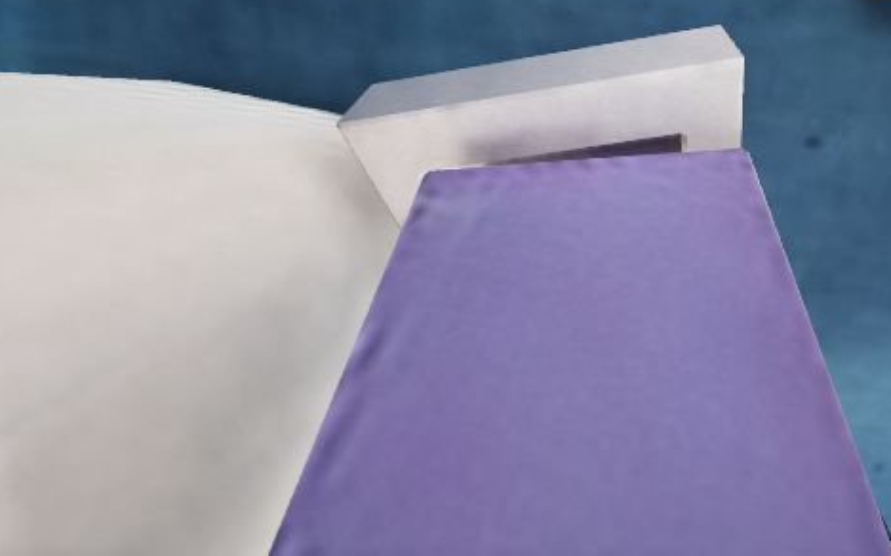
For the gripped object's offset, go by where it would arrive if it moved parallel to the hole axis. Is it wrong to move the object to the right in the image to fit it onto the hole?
Yes

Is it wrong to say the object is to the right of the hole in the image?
No

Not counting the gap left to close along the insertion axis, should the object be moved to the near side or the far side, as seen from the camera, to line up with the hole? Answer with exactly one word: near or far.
far

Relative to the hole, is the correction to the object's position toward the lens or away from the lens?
Away from the lens

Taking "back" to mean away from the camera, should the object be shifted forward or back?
back

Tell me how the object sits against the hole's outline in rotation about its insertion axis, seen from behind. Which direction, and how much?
Clockwise, 5 degrees

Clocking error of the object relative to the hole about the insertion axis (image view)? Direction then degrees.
CW 5 deg

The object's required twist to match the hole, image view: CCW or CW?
CCW

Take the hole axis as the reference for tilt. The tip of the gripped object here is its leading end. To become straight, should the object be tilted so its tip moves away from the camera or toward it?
It should be tilted so its tip moves away from the camera.
